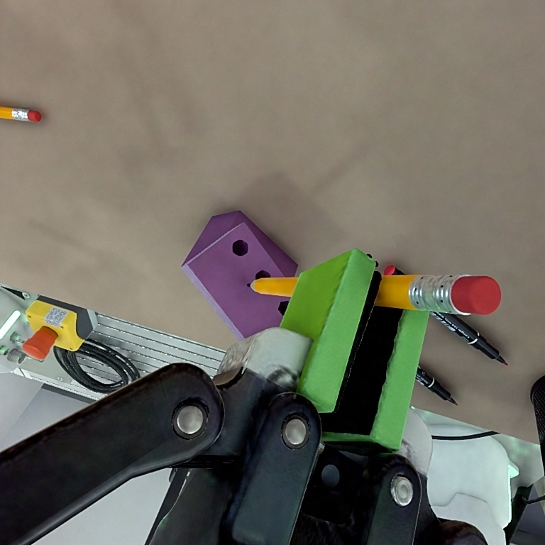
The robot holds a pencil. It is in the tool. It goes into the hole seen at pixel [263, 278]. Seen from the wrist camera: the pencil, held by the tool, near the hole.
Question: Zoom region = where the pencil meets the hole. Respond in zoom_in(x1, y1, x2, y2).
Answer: zoom_in(200, 240, 300, 340)
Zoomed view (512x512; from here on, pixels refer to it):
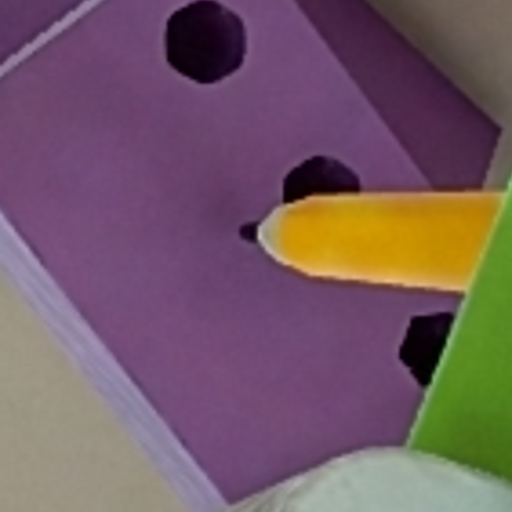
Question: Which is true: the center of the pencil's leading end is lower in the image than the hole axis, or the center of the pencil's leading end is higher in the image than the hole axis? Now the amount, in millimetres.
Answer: lower, 3.6 mm
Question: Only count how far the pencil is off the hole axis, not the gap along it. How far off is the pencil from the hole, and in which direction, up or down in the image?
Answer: 3.6 mm down
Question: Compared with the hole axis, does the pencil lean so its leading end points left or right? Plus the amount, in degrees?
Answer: left, 1°
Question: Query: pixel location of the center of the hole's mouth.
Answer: [322, 197]
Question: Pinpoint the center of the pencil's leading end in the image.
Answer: [245, 232]
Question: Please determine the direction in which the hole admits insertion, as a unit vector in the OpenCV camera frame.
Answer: [-0.28, 0.02, 0.96]
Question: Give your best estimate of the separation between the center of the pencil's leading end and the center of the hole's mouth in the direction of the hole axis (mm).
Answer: 0.1 mm
